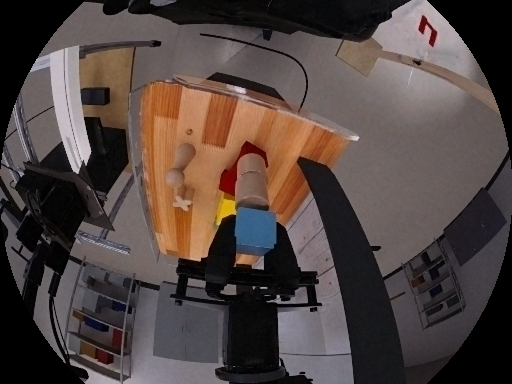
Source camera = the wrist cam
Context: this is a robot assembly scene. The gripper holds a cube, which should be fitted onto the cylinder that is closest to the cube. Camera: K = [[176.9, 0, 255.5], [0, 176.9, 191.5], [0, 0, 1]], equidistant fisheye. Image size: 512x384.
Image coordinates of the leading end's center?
[253, 217]
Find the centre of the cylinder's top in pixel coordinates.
[252, 208]
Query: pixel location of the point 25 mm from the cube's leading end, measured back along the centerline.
[251, 246]
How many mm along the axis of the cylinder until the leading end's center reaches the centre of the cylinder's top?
5 mm
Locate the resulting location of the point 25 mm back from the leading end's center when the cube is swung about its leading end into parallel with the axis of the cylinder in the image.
[254, 243]
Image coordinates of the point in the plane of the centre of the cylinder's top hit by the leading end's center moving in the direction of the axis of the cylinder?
[252, 213]
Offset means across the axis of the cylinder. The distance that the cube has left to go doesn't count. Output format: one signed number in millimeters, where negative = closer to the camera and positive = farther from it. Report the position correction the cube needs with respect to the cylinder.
-5
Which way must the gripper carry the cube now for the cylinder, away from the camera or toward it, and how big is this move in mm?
Toward the camera, 5 mm.
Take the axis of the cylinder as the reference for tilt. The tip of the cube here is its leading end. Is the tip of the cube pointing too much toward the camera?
Yes
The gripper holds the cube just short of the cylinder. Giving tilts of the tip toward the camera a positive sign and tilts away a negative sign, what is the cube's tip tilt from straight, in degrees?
+12°
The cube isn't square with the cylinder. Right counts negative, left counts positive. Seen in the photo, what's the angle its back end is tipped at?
7°
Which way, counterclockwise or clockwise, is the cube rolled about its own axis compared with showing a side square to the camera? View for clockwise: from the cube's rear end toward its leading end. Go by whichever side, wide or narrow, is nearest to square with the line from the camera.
clockwise
